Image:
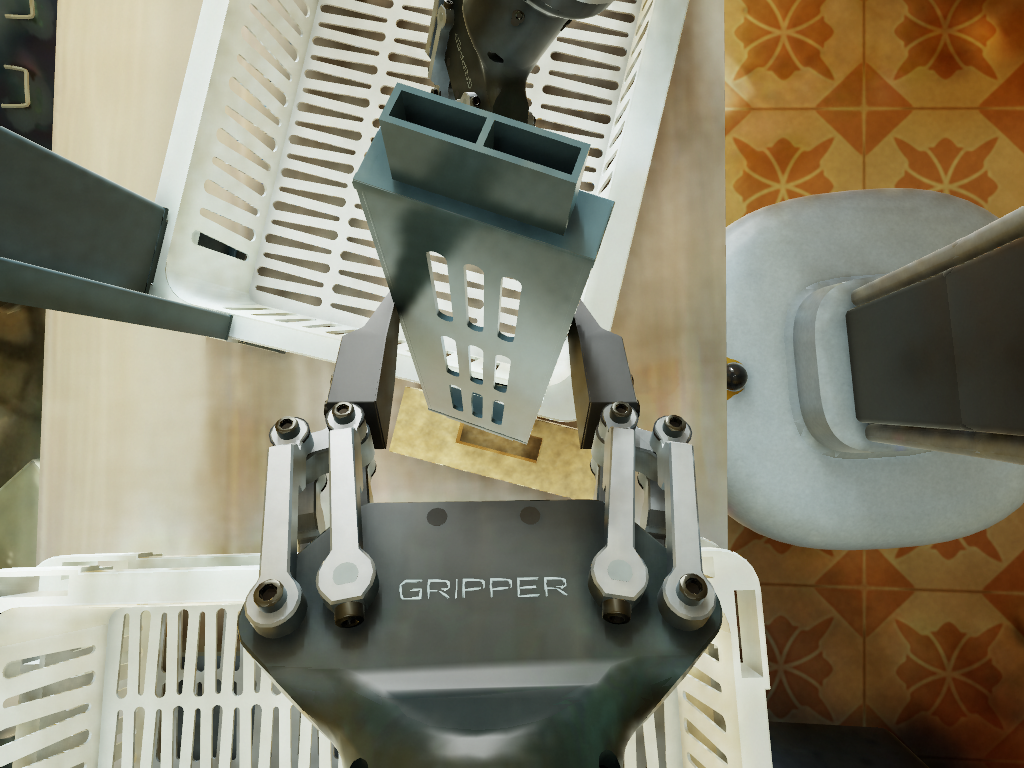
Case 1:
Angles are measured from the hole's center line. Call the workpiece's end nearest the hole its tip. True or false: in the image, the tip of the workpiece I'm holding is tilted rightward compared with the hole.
False

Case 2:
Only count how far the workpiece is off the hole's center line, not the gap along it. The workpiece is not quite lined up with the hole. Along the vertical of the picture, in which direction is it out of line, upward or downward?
Upward

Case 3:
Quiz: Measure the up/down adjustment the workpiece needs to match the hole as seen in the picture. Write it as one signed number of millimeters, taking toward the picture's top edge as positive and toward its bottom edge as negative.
-14.1 mm

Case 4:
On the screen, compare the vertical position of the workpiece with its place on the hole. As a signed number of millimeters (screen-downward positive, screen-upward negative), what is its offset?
-14.1 mm

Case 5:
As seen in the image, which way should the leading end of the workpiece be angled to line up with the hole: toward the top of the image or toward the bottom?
top

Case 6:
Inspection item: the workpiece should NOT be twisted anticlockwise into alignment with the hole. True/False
False

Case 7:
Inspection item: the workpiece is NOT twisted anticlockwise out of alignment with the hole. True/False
True

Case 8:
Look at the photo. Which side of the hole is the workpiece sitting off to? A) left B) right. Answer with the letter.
A
